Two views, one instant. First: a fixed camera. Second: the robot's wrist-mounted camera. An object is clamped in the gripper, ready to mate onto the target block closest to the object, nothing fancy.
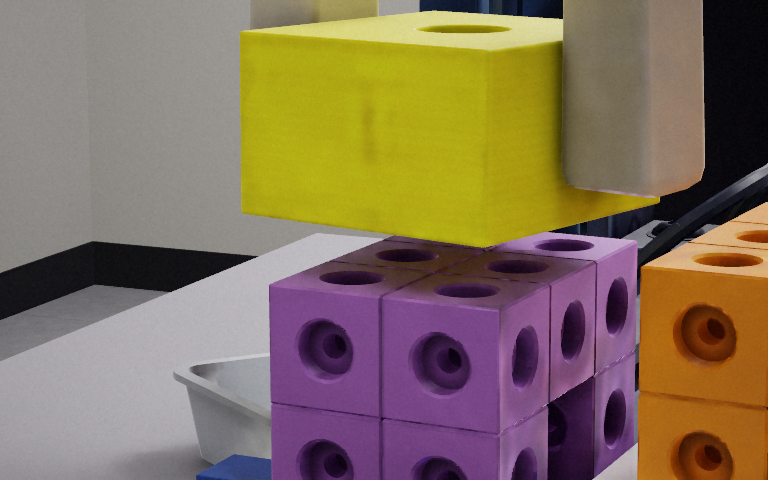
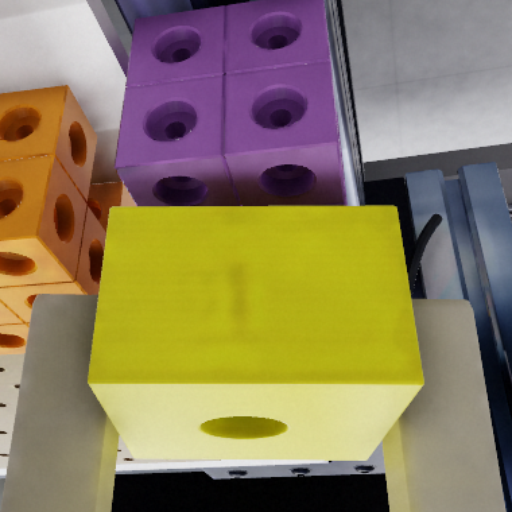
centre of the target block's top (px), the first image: (461, 260)
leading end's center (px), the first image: (453, 208)
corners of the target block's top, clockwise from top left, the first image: (265, 283), (428, 220), (640, 239), (501, 309)
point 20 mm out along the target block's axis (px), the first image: (461, 143)
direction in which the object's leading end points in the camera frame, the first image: [0.00, 0.98, 0.18]
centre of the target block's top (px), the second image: (251, 237)
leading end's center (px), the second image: (251, 272)
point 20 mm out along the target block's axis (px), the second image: (252, 327)
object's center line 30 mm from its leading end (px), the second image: (252, 428)
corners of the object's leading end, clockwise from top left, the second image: (108, 204), (397, 204), (355, 321), (144, 321)
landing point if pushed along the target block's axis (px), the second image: (250, 231)
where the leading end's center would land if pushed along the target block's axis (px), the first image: (453, 263)
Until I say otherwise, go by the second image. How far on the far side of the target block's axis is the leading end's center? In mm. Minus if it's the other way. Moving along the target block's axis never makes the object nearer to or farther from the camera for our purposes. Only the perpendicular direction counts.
-2.3
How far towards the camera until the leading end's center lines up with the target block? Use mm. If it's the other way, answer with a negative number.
-2.3
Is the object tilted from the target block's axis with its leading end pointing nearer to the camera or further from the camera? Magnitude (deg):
nearer, 1°
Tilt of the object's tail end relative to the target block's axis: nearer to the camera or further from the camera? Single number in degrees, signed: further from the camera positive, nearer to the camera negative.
+1
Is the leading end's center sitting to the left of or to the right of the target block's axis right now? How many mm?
left, 0.1 mm
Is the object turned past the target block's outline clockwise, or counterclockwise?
clockwise
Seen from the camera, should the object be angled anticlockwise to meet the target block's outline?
Yes
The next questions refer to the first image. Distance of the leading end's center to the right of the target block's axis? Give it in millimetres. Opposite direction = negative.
-1.2
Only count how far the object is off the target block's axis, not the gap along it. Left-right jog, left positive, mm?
-1.2 mm
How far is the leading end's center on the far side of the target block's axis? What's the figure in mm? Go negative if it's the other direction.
-2.0
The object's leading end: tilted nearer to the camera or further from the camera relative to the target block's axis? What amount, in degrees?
nearer, 1°
